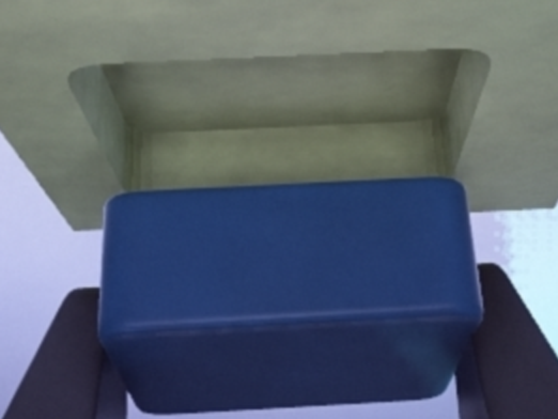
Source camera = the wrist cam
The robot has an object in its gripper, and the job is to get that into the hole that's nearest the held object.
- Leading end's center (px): [286, 245]
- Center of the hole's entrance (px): [285, 134]
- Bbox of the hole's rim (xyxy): [58, 46, 497, 199]
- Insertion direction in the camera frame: [-0.05, -0.88, 0.46]
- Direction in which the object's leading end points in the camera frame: [-0.06, -0.84, 0.54]
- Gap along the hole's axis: 7.0 mm
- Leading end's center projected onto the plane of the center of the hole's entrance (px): [284, 177]
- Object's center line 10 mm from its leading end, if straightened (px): [290, 351]
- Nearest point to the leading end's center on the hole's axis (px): [287, 208]
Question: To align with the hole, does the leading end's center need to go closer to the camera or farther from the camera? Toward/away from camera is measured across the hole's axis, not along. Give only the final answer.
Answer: Closer
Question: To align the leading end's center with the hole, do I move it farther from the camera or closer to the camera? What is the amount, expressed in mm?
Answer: 12.1 mm closer
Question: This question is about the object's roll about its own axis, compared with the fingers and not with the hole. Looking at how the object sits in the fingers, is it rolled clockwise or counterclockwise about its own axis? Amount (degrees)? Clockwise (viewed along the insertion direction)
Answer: 1° clockwise
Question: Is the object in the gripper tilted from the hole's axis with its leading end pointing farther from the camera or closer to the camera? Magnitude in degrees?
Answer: 5° farther
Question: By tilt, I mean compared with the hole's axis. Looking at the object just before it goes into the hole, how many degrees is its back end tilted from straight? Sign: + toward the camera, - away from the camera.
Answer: +5°
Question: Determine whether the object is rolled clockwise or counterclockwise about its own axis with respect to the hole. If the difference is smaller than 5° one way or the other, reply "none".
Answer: none
